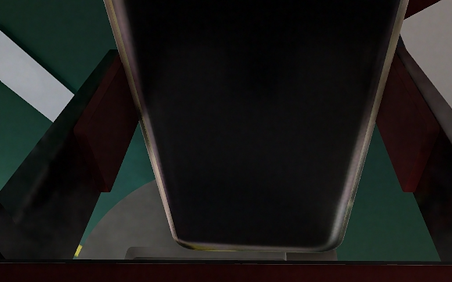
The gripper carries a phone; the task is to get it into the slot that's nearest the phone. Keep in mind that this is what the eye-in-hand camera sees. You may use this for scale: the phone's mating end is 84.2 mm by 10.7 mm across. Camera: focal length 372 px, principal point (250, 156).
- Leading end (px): (257, 244)
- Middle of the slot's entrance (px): (204, 257)
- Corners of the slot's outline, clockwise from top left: (128, 246), (286, 248), (286, 270), (121, 267)
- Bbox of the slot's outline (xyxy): [121, 246, 286, 270]
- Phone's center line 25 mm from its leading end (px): (257, 215)
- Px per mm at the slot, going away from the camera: 1.6
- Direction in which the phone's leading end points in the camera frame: [0.02, 0.72, 0.70]
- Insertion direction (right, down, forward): [0.04, 0.72, 0.69]
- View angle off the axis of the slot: 32°
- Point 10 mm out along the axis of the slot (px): (202, 247)
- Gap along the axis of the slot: 6 mm
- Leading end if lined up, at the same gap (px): (203, 251)
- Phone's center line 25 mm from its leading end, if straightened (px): (256, 215)
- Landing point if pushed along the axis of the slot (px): (258, 251)
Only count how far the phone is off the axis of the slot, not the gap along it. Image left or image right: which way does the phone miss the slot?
Image right
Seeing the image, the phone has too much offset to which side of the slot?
The right
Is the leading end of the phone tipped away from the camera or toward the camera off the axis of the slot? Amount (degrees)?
1° away
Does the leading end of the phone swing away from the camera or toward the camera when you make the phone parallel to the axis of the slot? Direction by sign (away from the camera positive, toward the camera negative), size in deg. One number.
-1
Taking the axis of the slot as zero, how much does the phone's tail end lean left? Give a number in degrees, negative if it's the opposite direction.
-1
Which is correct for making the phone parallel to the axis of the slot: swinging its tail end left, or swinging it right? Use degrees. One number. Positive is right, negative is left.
-1
